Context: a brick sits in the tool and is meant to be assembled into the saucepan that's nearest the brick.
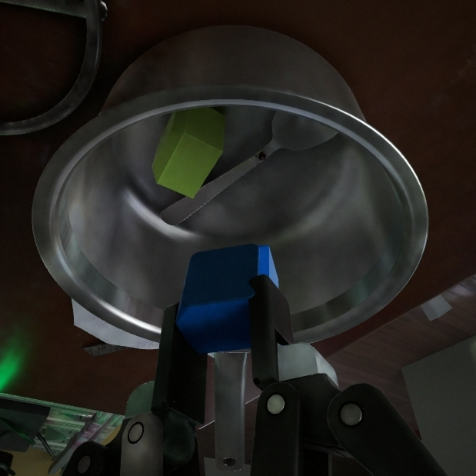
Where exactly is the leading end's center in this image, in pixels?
[234, 266]

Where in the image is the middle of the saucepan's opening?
[233, 266]

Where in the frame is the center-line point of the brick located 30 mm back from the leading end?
[228, 327]

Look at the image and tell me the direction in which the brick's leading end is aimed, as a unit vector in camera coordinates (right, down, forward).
[0.04, -0.66, 0.75]

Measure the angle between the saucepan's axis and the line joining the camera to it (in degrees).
51 deg

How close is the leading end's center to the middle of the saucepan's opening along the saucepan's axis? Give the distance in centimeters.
0.4 cm

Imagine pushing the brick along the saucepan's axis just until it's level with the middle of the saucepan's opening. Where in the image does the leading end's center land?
[234, 258]

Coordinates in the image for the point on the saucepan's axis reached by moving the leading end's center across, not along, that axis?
[232, 275]

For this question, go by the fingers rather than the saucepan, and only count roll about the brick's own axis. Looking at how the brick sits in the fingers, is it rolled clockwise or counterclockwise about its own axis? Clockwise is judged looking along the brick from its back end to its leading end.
Clockwise

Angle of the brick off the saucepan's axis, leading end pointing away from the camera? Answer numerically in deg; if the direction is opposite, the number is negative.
6

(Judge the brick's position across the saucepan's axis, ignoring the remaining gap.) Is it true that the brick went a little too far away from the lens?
No
